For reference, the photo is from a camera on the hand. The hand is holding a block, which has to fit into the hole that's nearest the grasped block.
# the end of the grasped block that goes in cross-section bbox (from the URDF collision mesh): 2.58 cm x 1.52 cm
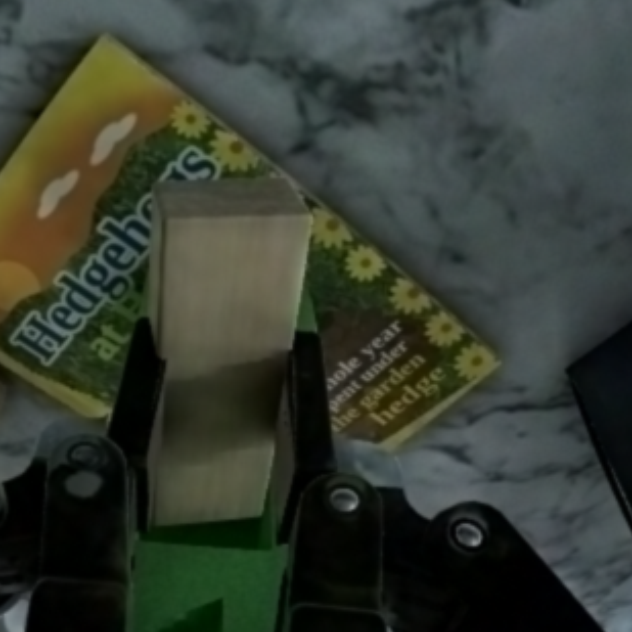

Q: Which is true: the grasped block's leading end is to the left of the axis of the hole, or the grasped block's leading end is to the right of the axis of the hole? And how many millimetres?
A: 0.4 mm left
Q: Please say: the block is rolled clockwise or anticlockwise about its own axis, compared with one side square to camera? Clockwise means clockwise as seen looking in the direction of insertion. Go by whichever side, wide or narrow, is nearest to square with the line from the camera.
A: Anticlockwise
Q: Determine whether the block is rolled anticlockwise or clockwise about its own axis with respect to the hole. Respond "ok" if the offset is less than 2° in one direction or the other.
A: Anticlockwise
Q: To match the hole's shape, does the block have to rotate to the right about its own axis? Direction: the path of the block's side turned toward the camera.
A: No
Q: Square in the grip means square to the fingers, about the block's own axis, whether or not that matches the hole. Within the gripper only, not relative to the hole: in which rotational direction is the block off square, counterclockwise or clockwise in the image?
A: Counterclockwise
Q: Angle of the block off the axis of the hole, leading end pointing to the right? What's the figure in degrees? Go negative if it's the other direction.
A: 1
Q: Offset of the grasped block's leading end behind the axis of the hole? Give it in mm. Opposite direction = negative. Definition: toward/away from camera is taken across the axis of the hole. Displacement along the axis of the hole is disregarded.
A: 3.1
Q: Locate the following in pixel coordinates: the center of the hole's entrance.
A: (202, 511)
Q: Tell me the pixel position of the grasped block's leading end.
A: (202, 499)
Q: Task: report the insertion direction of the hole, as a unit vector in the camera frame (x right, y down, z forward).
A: [-0.06, 0.87, 0.49]
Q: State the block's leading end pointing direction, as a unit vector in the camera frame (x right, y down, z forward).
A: [-0.04, 0.87, 0.50]
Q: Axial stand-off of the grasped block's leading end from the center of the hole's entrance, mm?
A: 0.5 mm
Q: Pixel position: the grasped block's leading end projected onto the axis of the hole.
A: (202, 510)
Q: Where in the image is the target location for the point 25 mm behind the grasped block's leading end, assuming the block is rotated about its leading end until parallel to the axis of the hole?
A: (209, 421)
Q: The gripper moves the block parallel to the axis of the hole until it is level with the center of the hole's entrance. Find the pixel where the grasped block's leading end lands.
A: (201, 501)
